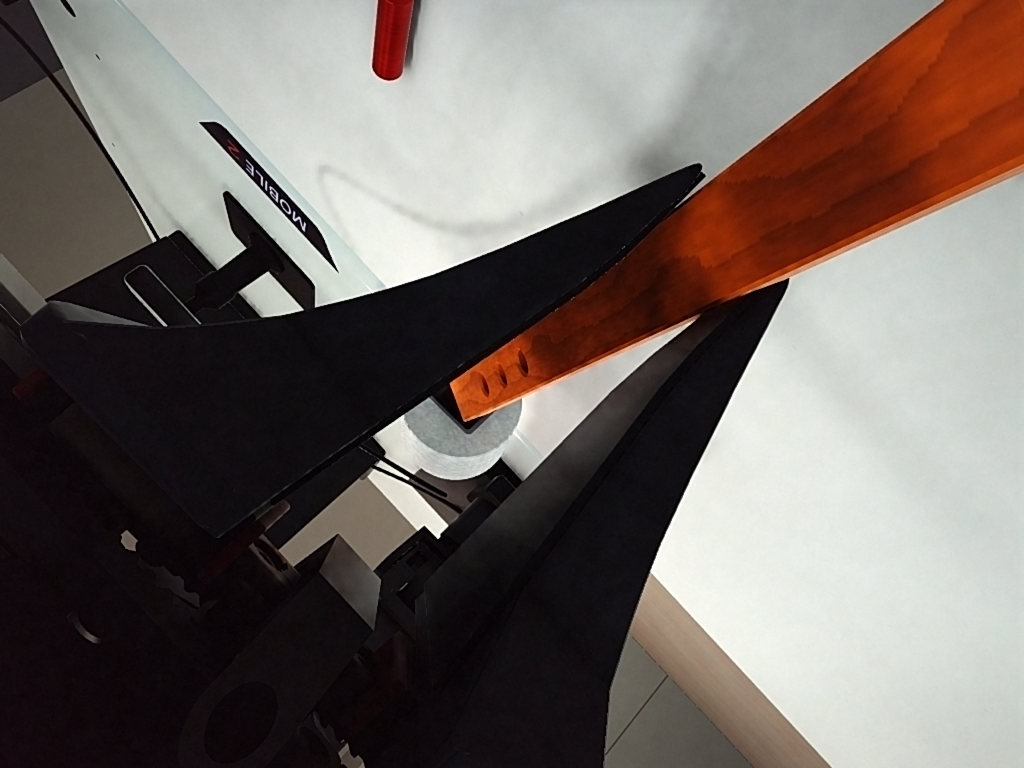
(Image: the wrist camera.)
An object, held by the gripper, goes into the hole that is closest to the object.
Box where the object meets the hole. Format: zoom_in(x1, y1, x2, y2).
zoom_in(380, 290, 570, 480)
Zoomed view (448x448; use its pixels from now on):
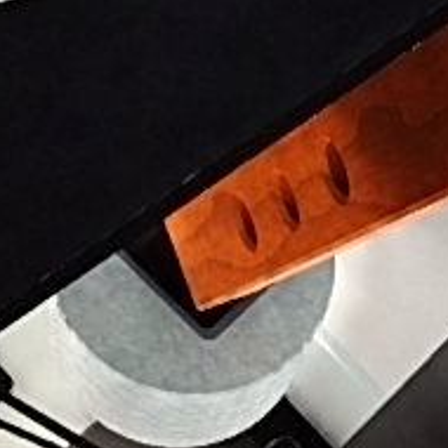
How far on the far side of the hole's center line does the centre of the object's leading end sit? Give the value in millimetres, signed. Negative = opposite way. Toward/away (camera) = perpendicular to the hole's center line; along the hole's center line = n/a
-2.0
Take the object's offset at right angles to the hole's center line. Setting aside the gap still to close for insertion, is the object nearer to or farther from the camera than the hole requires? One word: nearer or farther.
nearer
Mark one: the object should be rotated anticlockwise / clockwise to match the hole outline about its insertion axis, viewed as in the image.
anticlockwise
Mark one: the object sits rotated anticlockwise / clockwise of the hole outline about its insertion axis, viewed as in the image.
clockwise
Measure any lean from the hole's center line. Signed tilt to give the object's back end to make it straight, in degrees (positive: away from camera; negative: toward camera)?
+9°
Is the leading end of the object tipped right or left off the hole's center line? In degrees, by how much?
Left, 10°
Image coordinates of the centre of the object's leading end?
[208, 254]
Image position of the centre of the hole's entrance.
[193, 256]
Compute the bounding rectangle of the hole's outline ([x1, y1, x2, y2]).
[114, 183, 271, 332]
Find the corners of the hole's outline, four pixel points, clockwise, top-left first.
[114, 242], [181, 183], [271, 270], [206, 332]
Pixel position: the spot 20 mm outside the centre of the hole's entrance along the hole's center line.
[203, 214]
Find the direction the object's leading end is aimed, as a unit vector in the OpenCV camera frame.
[-0.28, 0.15, 0.95]
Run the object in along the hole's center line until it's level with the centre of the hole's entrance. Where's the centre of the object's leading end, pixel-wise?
[203, 271]
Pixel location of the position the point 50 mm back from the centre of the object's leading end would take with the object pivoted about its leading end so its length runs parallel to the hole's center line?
[241, 131]
